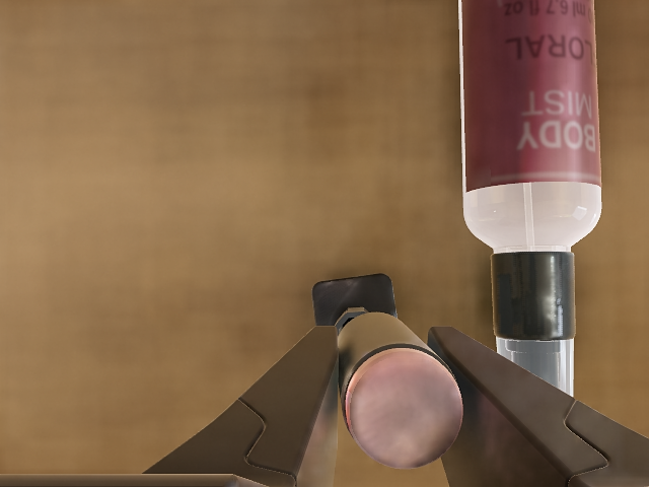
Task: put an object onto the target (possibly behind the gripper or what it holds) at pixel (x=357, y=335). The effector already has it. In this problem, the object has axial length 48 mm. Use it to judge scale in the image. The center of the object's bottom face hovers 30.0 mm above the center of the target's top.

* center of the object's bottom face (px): (375, 353)
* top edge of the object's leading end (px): (375, 312)
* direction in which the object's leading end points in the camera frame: [0.00, 0.02, 1.00]
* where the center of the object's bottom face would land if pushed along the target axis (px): (371, 341)

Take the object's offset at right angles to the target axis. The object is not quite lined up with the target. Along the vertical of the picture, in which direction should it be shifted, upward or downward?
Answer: Upward

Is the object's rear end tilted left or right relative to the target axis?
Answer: right

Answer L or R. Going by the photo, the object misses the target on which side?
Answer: R

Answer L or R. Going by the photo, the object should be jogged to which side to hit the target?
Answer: L

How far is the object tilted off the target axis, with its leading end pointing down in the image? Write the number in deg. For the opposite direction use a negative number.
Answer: -3
